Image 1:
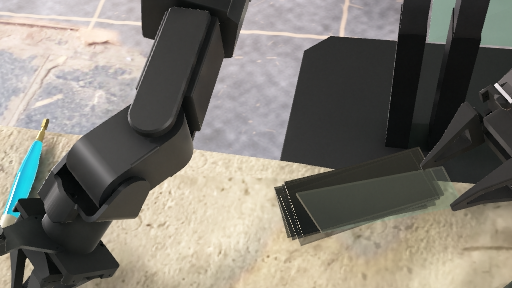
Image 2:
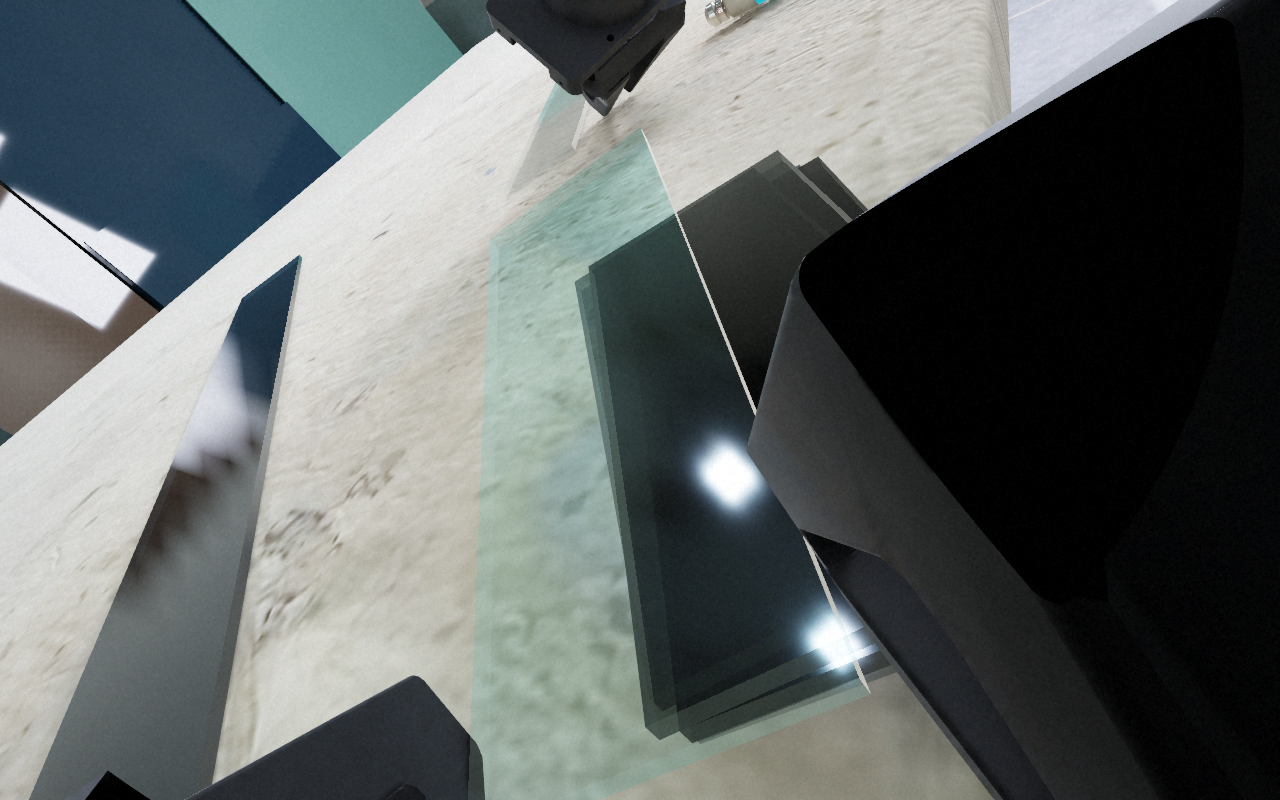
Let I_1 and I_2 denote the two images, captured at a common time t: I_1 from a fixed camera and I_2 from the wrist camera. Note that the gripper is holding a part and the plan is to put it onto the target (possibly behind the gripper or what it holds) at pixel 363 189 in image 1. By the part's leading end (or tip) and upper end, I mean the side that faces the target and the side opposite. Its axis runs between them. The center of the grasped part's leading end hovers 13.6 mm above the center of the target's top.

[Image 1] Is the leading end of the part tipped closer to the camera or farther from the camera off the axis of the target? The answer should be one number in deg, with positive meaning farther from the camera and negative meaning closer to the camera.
-4

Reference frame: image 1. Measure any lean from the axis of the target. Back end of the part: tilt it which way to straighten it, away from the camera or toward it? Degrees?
Toward the camera, 4°

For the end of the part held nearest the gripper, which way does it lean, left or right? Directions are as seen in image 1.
right

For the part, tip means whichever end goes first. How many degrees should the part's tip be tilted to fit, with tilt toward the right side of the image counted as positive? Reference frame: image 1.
6°

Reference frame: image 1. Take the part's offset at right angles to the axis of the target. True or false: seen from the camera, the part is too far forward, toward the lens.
True

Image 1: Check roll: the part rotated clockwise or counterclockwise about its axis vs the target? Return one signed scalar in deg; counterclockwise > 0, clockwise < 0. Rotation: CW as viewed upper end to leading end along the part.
-2
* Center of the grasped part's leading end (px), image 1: (378, 200)
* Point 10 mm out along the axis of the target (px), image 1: (363, 184)
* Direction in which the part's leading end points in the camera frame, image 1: [-0.02, 0.63, 0.77]
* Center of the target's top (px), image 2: (736, 327)
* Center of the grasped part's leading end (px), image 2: (598, 354)
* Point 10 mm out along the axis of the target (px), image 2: (714, 289)
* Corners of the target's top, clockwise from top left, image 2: (587, 267), (778, 148), (1155, 496), (642, 732)
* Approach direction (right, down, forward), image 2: [0.51, 0.70, 0.50]
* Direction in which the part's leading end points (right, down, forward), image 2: [0.48, 0.63, 0.61]
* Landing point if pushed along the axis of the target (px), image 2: (634, 402)
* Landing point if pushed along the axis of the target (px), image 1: (377, 207)
